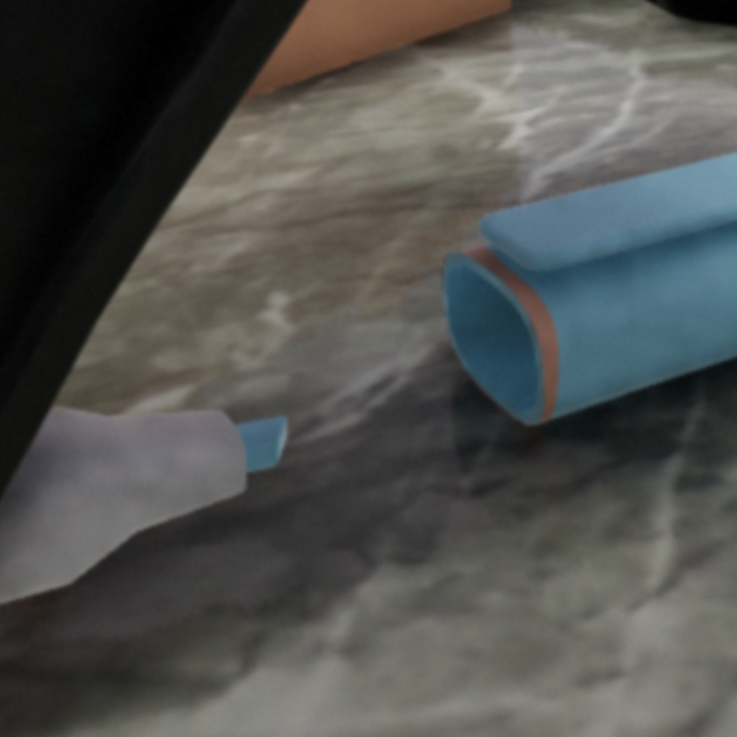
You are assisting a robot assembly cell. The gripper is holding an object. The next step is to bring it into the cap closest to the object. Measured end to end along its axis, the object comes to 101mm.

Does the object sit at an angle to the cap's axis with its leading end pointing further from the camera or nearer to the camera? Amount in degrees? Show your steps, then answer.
If it were straight, the object would be seen about 77° from end-on
It's seen about 71° from end-on
Its rear end leans 77 - 71 = 6° nearer to the camera, so its leading end points further from the camera
So: Further, 6 degrees
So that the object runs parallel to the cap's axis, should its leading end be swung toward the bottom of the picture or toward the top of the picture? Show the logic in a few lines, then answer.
Leading end at [292, 432]
20 mm back along its center line: [56, 481]
If it were straight, that would be at [57, 505]
The difference has a component of 23.5 px toward the top of the picture
At about 12.32 px/mm, that's 23.5 / 12.32 = 1.9 mm
Its rear end leans asin(1.9 / 20) = 5° that way, so its leading end points toward the bottom of the picture
So: Up
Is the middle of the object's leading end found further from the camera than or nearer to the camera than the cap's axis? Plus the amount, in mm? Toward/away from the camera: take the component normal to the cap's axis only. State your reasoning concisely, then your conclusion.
Leading end at [292, 432], cap at [489, 336]
Gap along the axis ≈ 24.1 mm
Pushed straight in, it lands at [529, 359]
Its miss has a component of 32.2 px nearer to the camera
Scale that way ≈ 3.85 px/mm
Offset = 32.2 / 3.85 = 8.4 mm
So: Nearer, 8.4 mm
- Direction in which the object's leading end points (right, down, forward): [0.82, -0.08, 0.57]
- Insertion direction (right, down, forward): [0.85, -0.20, 0.49]
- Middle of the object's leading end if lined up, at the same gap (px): [262, 403]
